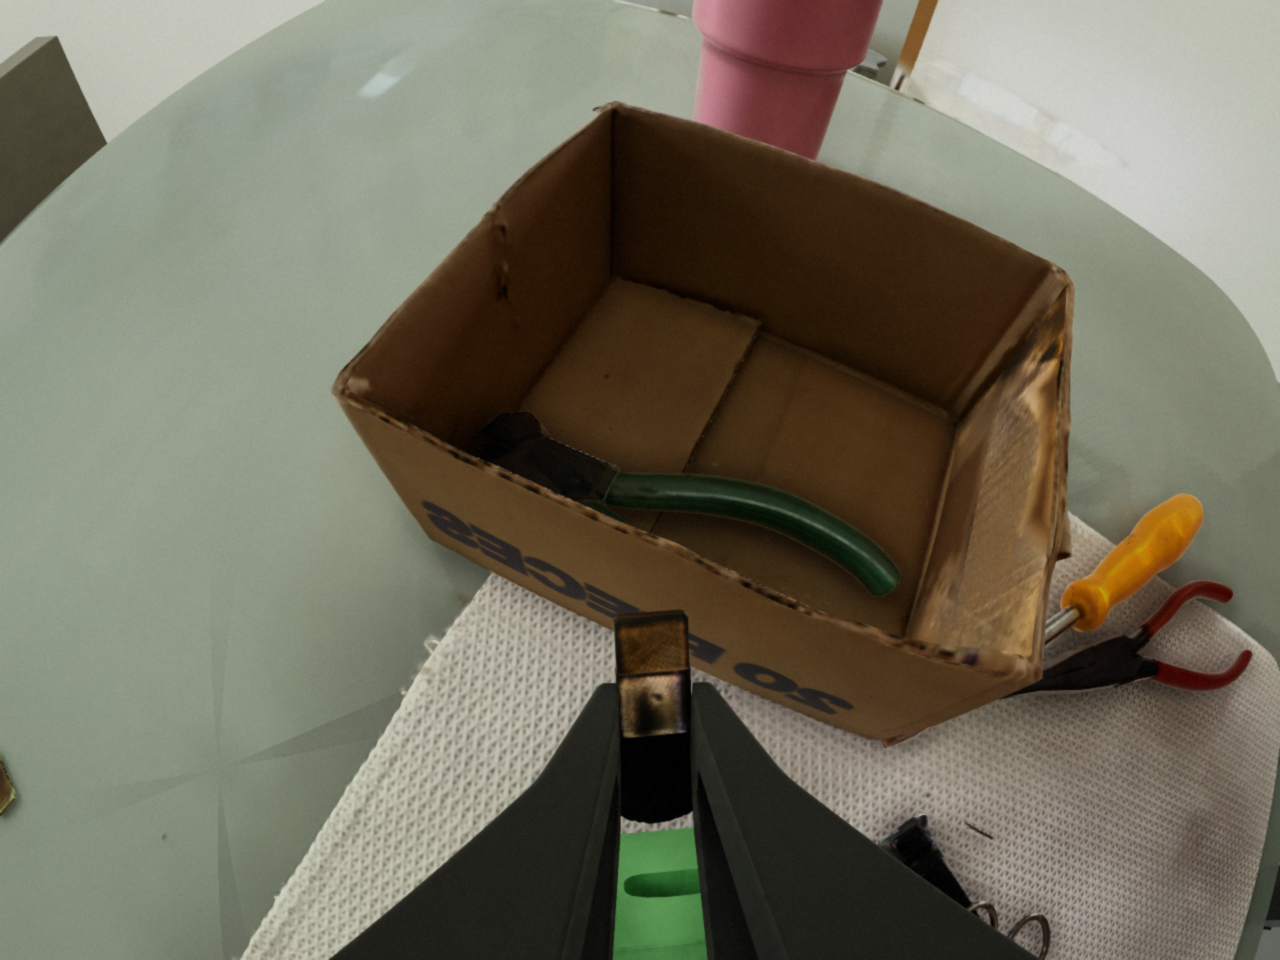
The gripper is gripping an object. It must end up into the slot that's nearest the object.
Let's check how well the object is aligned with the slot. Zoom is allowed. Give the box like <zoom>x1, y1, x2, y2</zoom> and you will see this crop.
<zoom>370, 380, 950, 960</zoom>
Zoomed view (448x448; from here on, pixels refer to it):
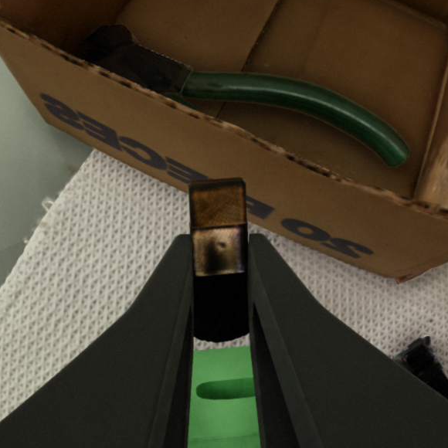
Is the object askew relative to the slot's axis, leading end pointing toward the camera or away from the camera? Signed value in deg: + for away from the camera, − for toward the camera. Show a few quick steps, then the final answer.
Leading end at (223, 337)
30 mm back along its center line: (218, 228)
If it were straight, that would be at (222, 227)
The difference has a component of 0.4 px toward the camera
At about 1.95 px/mm, that's 0.4 / 1.95 = 0.2 mm
Its rear end leans asin(0.2 / 30) = 0° that way
So: 0
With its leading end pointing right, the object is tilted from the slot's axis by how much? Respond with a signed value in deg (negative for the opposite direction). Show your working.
Leading end at (223, 337)
30 mm back along its center line: (218, 228)
If it were straight, that would be at (222, 227)
The difference has a component of 3.5 px left
At about 4.69 px/mm, that's 3.5 / 4.69 = 0.7 mm
Its rear end leans asin(0.7 / 30) = 1° that way, so its leading end points right
So: 1
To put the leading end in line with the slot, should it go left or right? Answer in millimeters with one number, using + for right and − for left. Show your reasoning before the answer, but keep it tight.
Leading end at (223, 337), slot at (237, 388)
Gap along the axis ≈ 25.8 mm
Pushed straight in, it lands at (223, 410)
Its miss has a component of 13.3 px left
Scale that way ≈ 3.71 px/mm
Offset = 13.3 / 3.71 = 3.6 mm
So: 3.6
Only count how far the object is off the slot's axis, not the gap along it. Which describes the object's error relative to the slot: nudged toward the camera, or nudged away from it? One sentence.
It's nudged toward the camera.
